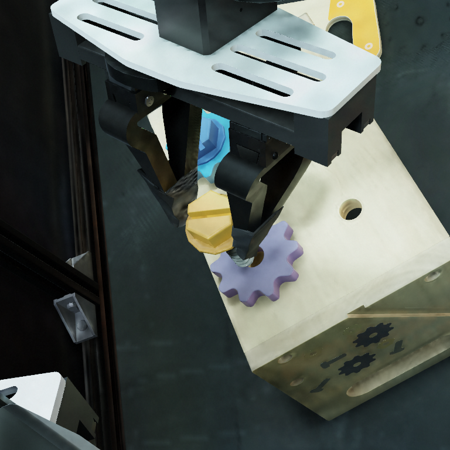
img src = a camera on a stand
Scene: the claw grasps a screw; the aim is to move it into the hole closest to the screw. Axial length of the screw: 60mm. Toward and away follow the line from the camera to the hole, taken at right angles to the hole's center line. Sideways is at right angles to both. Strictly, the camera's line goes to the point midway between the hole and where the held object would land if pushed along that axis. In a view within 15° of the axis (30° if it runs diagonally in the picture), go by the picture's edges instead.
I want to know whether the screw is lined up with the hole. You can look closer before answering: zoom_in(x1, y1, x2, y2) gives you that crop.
zoom_in(190, 210, 290, 310)
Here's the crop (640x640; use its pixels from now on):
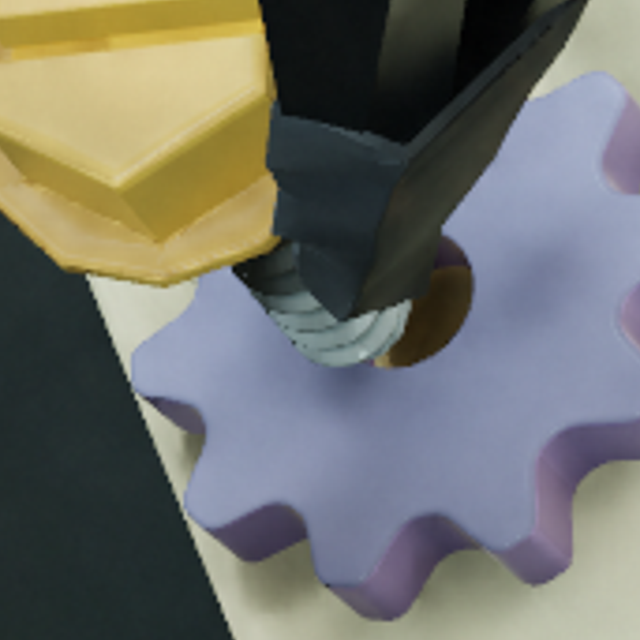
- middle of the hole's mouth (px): (402, 297)
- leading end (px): (351, 309)
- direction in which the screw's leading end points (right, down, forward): [0.32, 0.42, 0.85]
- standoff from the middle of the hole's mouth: 2.0 mm
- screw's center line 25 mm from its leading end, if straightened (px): (229, 194)
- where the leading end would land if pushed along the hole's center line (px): (361, 318)

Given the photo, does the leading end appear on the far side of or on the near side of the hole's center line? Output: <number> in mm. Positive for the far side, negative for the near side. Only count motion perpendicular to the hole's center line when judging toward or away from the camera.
1.7

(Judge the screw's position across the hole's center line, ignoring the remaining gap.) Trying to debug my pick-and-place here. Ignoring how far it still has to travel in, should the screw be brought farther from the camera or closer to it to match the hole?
Closer

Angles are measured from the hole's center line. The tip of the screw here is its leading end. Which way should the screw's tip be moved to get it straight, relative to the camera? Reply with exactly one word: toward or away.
toward

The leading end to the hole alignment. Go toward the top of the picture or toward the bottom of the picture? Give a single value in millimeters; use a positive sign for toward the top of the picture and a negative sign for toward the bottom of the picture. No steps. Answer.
3.9
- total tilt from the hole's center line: 7°
